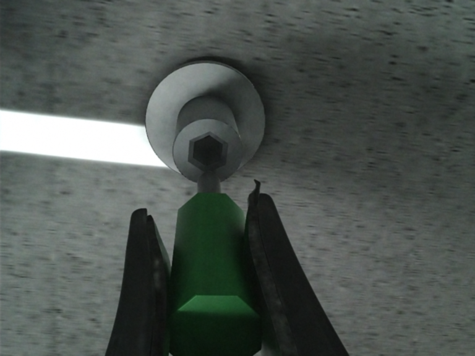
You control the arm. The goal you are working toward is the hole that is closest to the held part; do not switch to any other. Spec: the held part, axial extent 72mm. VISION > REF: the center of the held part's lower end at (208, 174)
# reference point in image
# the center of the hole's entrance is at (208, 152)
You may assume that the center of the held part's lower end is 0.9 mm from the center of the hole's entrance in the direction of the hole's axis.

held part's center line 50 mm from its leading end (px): (211, 261)
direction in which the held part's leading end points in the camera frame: [-0.08, -0.37, 0.93]
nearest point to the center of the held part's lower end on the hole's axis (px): (208, 153)
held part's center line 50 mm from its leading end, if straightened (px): (214, 262)
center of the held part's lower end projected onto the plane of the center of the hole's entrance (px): (208, 173)
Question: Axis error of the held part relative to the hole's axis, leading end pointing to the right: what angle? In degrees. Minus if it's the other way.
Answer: 1
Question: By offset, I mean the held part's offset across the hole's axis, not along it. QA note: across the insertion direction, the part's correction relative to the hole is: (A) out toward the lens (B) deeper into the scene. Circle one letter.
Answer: A
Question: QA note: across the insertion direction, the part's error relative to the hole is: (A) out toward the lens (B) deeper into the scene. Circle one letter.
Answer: B
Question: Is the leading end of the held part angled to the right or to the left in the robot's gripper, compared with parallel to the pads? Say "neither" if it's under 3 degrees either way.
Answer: neither
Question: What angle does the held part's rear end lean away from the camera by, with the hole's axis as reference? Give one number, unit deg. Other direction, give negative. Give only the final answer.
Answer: 0
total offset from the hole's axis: 7.1 mm
